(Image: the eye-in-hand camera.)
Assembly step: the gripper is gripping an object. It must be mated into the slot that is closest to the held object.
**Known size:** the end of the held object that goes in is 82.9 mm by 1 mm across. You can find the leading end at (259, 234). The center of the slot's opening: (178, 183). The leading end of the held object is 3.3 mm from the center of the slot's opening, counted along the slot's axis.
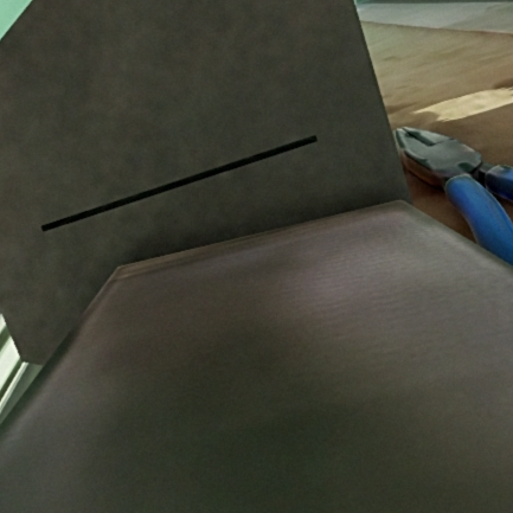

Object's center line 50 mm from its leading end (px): (273, 325)
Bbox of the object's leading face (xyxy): [119, 199, 400, 269]
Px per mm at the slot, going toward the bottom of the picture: 3.4
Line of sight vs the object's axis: 17°
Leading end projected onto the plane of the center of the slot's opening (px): (258, 231)
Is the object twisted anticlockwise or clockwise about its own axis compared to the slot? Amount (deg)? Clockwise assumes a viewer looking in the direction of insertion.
Clockwise, 5°
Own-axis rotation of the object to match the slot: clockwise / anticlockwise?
Anticlockwise
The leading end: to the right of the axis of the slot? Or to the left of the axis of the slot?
Right
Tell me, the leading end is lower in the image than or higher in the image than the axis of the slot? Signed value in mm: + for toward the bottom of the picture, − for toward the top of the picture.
14.1
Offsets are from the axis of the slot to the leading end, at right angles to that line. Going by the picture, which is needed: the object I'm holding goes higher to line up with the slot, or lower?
higher
